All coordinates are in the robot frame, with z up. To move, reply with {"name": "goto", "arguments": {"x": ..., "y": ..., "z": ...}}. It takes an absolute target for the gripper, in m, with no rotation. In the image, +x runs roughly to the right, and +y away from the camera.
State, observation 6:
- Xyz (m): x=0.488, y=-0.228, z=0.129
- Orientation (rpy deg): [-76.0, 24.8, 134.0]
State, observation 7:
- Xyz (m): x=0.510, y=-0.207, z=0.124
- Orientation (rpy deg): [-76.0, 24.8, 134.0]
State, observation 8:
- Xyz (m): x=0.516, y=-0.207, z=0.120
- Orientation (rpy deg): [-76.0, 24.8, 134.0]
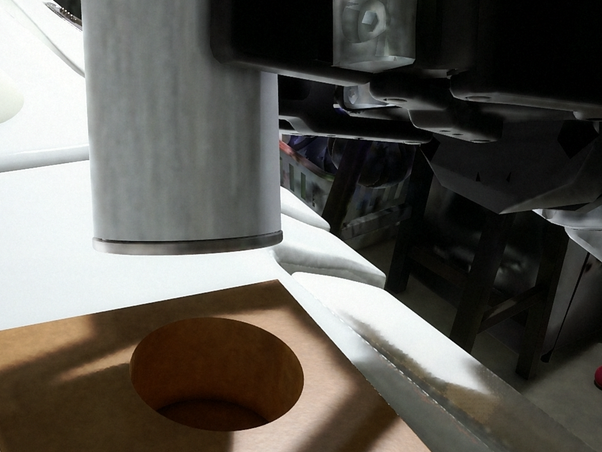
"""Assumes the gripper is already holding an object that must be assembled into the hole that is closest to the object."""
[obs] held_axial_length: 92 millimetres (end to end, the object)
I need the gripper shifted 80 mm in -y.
{"name": "goto", "arguments": {"x": 0.516, "y": -0.287, "z": 0.120}}

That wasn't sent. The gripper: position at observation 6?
x=0.488, y=-0.228, z=0.129

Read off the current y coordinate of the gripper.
-0.207
